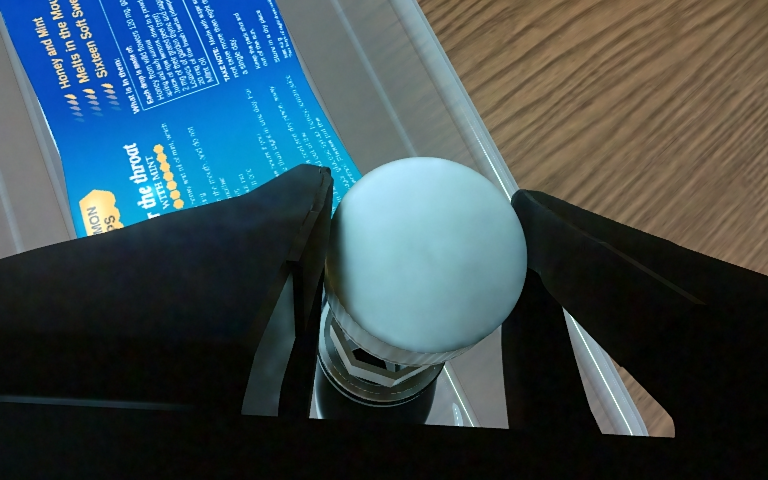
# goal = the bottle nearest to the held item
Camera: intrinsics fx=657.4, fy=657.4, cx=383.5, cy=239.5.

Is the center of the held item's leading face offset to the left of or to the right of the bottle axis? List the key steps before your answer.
Lower end at (414, 274), bottle at (390, 319)
Gap along the axis ≈ 29.4 mm
Pushed straight on, it lands at (396, 314)
Its miss has a component of 5.6 px right
Scale that way ≈ 4.85 px/mm
Offset = 5.6 / 4.85 = 1.2 mm
Answer: Right
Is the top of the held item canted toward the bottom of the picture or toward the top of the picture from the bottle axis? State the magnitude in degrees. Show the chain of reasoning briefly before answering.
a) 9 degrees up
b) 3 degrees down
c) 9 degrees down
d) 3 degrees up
Lower end at (414, 274)
10 mm back along its center line: (423, 259)
If it were straight, that would be at (423, 255)
The difference has a component of 3.5 px toward the bottom of the picture
At about 6.4 px/mm, that's 3.5 / 6.4 = 0.5 mm
Its top leans asin(0.5 / 10) = 3° that way, so its lower end points toward the top of the picture
Answer: b
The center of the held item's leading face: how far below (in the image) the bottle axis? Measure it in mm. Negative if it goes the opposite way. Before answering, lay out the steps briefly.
Lower end at (414, 274), bottle at (390, 319)
Gap along the axis ≈ 29.4 mm
Pushed straight on, it lands at (396, 314)
Its miss has a component of 5.5 px toward the top of the picture
Scale that way ≈ 4.79 px/mm
Offset = 5.5 / 4.79 = 1.1 mm
Answer: -1.1
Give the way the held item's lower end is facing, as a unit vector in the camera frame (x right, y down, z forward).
[-0.08, 0.28, 0.96]
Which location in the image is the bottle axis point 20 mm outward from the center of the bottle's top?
(401, 295)
